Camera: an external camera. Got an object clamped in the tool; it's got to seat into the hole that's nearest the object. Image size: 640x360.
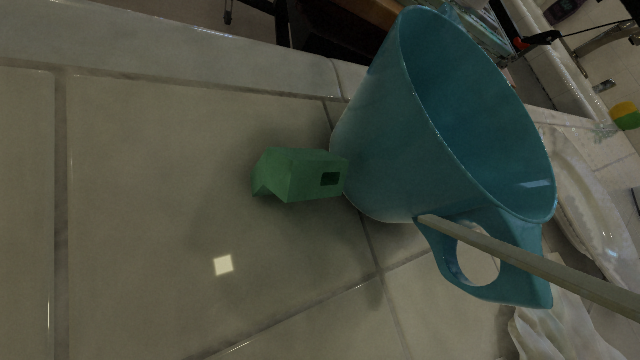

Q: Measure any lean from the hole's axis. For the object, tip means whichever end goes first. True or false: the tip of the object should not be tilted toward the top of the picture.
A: False

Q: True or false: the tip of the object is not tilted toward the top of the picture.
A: True

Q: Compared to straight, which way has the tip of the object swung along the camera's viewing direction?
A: Away from the camera

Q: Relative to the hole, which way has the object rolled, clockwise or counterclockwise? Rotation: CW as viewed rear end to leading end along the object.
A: counterclockwise
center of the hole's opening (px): [330, 178]
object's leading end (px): [423, 217]
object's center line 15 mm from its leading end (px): [478, 240]
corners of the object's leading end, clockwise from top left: [415, 216], [431, 213], [431, 218], [415, 220]
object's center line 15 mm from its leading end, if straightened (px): [490, 251]
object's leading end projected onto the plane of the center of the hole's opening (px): [335, 172]
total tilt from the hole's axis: 26°
